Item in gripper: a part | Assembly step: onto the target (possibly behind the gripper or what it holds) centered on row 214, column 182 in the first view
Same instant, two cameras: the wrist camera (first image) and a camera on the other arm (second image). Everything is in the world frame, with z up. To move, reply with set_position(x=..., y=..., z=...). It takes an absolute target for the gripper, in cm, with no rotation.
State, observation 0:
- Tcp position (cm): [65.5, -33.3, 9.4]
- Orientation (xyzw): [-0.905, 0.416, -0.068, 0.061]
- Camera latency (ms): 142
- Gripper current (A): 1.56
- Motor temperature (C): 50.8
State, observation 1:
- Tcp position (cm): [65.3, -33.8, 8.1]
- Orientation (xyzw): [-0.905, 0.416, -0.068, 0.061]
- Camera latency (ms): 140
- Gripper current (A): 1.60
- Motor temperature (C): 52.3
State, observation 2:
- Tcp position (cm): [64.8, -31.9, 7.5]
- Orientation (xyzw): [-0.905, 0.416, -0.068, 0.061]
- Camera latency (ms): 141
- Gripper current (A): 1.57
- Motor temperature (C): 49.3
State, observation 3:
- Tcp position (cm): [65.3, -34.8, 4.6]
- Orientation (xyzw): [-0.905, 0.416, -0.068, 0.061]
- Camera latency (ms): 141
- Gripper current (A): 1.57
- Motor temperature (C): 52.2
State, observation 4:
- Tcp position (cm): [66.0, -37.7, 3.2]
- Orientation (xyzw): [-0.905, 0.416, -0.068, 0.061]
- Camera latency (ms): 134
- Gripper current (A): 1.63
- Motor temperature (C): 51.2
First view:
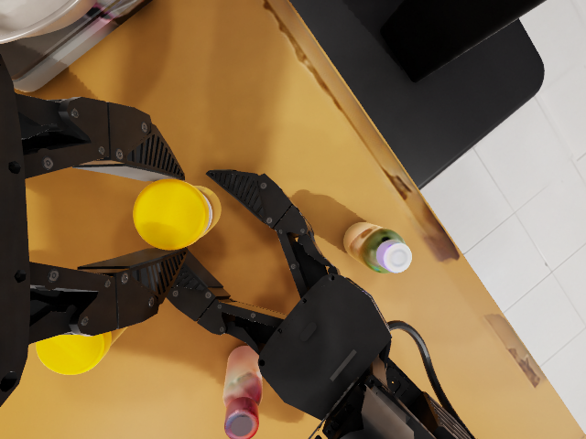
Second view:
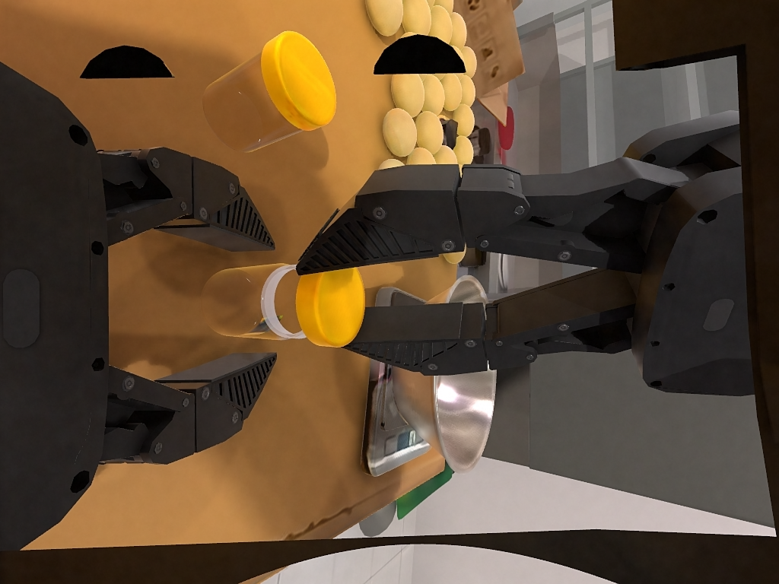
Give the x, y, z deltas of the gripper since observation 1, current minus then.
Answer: [0.7, -3.9, -4.9]
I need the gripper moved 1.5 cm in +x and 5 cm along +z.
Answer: set_position(x=67.5, y=-37.7, z=8.2)
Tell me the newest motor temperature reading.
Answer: 51.2 C
